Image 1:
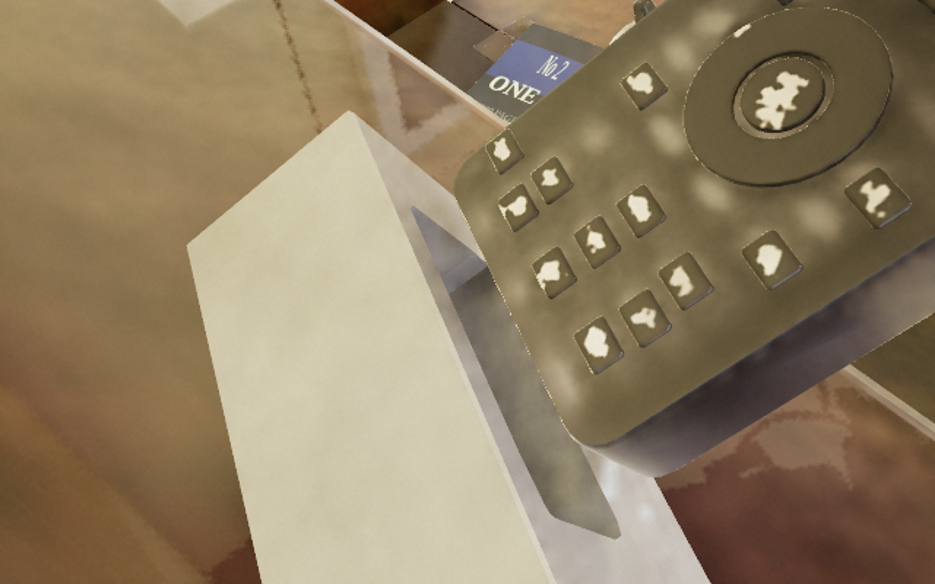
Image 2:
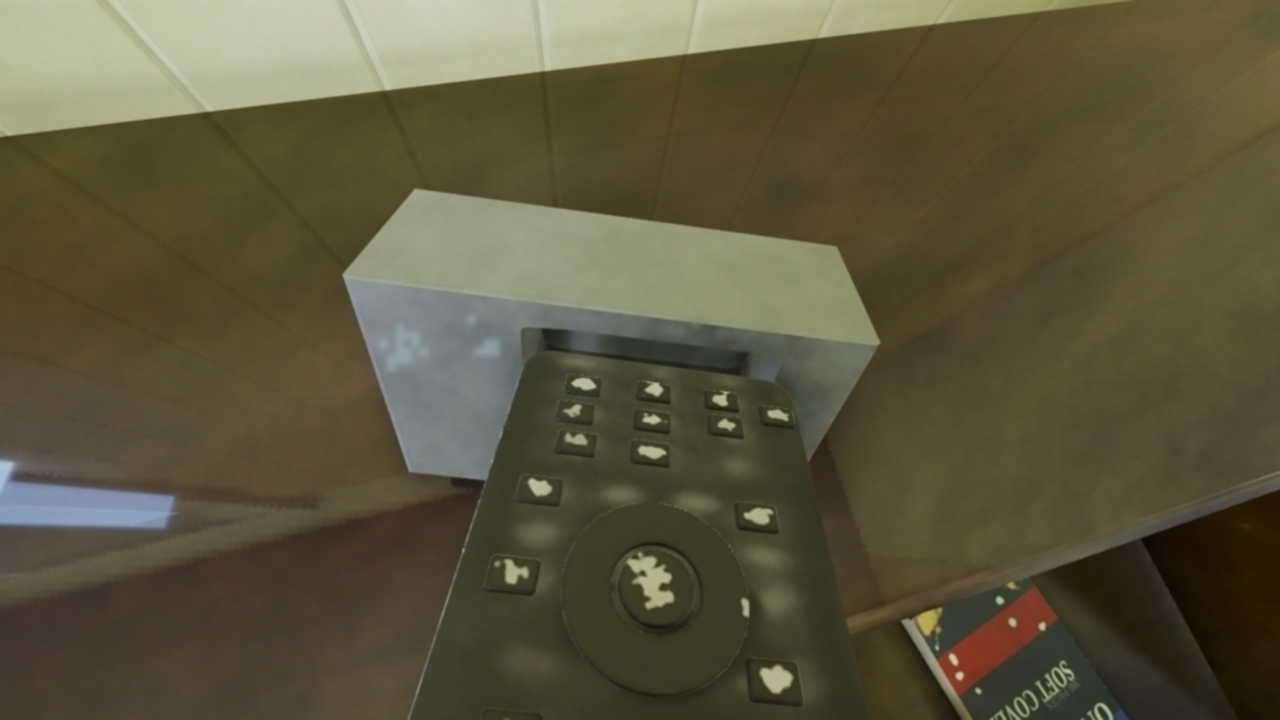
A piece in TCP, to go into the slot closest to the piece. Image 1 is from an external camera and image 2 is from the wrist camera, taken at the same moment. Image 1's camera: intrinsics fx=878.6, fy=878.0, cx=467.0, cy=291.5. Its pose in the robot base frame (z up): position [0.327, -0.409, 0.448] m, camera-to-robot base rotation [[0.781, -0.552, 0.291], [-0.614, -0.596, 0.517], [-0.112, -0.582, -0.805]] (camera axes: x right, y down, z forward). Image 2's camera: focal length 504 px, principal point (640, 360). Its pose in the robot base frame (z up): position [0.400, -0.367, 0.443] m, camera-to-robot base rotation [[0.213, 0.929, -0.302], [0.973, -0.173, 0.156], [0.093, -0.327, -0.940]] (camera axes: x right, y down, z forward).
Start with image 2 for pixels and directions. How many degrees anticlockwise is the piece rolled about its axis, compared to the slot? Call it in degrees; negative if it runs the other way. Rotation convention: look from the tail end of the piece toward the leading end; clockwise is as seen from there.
-1
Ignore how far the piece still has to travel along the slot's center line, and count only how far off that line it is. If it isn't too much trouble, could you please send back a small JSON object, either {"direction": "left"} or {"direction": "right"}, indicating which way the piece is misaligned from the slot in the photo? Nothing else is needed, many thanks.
{"direction": "right"}
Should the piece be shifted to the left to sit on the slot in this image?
Yes
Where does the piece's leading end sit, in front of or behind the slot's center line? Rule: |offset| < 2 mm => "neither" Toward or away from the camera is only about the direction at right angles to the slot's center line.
In front
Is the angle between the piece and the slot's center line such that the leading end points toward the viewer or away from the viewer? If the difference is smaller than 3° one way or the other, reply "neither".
neither
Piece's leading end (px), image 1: (538, 326)
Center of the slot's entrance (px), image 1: (513, 364)
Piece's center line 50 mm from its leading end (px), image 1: (816, 130)
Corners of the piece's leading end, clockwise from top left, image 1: (444, 182), (514, 239), (641, 485), (572, 451)
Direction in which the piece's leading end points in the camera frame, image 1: [-0.77, 0.57, 0.28]
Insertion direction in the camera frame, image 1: [-0.78, 0.57, 0.26]
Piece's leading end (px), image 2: (653, 399)
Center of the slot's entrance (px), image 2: (646, 383)
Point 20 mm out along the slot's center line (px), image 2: (642, 450)
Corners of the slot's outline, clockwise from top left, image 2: (520, 323), (785, 356), (751, 433), (524, 406)
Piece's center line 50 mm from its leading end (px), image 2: (643, 632)
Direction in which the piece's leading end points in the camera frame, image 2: [0.05, -0.67, 0.74]
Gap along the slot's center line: 7 mm
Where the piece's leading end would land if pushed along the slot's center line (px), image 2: (654, 376)
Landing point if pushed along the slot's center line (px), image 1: (501, 352)
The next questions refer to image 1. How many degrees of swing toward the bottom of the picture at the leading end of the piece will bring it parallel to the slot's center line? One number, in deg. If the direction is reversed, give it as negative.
0
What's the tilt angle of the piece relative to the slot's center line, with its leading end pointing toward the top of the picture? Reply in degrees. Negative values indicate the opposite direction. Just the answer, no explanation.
0
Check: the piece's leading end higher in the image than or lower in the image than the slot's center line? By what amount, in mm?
Higher, 3 mm
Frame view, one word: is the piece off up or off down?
up
